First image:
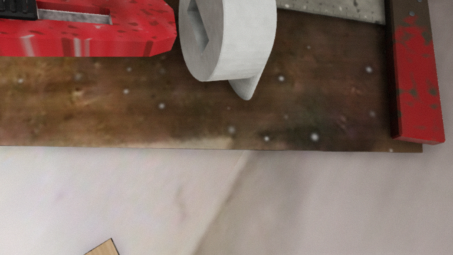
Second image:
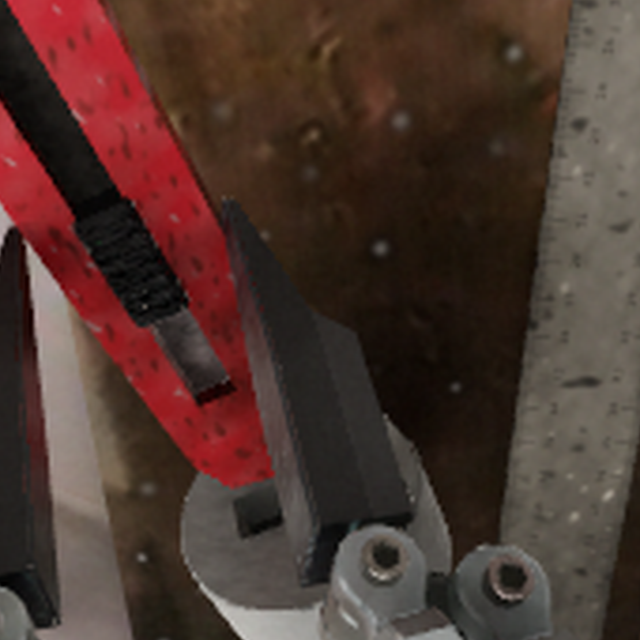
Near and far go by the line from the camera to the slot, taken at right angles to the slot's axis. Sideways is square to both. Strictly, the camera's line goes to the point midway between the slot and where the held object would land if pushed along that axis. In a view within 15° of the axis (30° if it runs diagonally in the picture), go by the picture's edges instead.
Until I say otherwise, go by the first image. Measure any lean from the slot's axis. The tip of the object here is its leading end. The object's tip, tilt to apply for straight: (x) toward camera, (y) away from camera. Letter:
x
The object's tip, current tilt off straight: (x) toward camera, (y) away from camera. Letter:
y
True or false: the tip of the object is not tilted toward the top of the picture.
True
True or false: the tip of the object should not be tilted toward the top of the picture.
False
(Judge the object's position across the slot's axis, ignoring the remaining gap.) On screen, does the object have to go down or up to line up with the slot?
Up
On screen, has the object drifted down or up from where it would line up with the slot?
Down
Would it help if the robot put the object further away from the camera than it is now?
No
